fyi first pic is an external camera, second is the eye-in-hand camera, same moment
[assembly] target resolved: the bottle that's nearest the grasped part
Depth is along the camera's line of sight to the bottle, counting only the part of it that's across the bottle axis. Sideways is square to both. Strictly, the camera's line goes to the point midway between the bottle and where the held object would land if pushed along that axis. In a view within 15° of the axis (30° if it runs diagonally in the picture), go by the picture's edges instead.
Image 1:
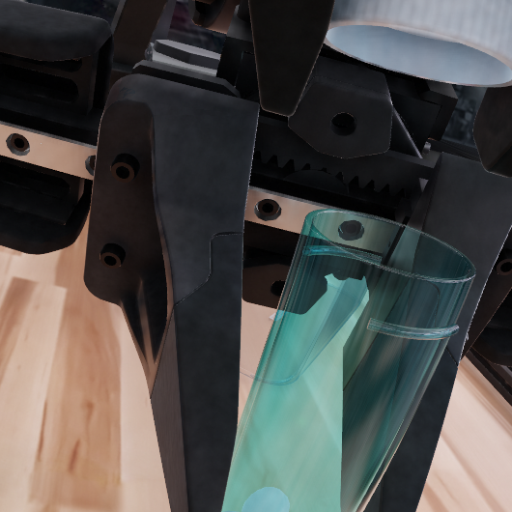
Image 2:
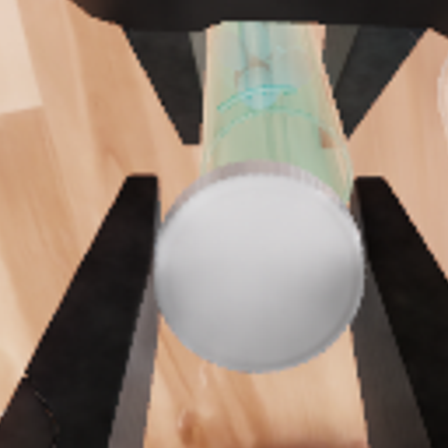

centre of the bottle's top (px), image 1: [392, 240]
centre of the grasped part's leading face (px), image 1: [419, 57]
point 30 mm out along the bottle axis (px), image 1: [462, 5]
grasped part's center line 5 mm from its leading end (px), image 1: [426, 17]
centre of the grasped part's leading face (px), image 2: [257, 259]
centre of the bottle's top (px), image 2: [276, 180]
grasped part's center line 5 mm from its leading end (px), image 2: [259, 273]
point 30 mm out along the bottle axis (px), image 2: [291, 289]
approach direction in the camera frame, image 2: [-0.07, -0.45, 0.89]
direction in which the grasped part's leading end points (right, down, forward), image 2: [-0.06, -0.29, 0.96]
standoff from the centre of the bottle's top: 22.4 mm
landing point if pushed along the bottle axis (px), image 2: [251, 182]
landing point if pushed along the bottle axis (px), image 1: [365, 234]

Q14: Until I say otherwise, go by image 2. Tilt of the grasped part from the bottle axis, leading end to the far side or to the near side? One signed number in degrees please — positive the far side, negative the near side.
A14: +10

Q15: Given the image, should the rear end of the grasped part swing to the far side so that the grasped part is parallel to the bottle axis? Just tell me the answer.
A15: yes
